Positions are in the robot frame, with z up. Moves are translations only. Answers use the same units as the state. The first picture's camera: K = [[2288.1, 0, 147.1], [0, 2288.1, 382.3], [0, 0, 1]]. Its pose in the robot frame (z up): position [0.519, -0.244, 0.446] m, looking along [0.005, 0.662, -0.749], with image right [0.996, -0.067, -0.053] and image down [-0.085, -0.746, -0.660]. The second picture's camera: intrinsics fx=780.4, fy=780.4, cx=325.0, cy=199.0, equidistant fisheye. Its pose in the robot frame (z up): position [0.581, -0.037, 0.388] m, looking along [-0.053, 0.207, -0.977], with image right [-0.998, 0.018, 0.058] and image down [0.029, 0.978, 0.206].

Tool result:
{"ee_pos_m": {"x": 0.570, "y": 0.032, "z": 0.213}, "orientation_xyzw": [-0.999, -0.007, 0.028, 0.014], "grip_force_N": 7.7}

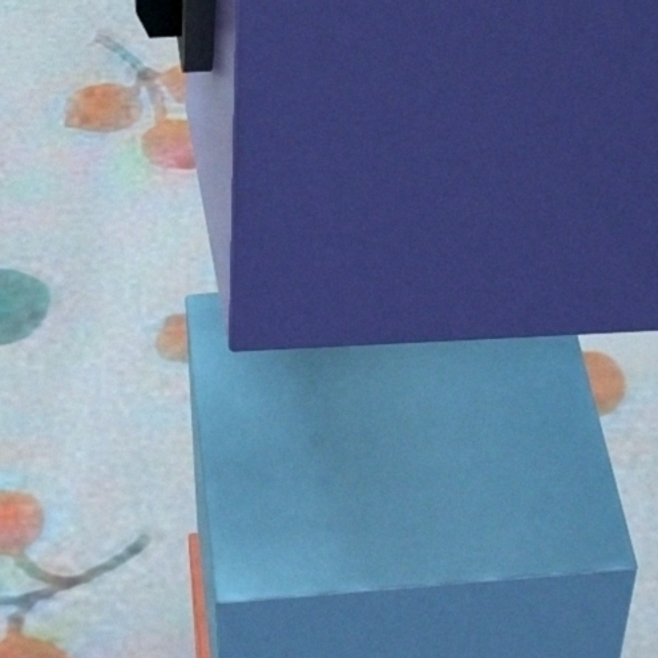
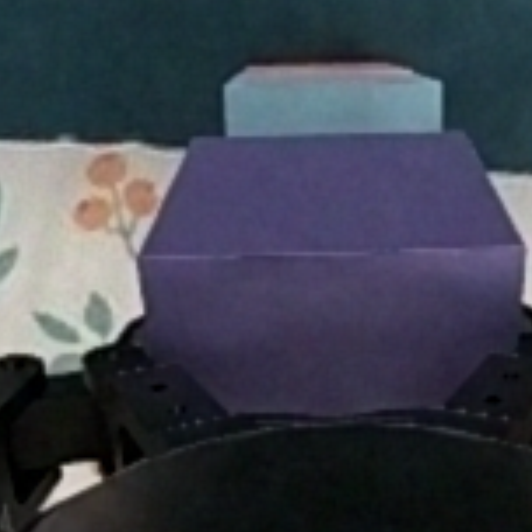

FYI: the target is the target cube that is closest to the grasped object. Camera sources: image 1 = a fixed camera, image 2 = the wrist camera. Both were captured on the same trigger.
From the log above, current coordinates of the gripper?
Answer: {"x": 0.570, "y": 0.032, "z": 0.213}
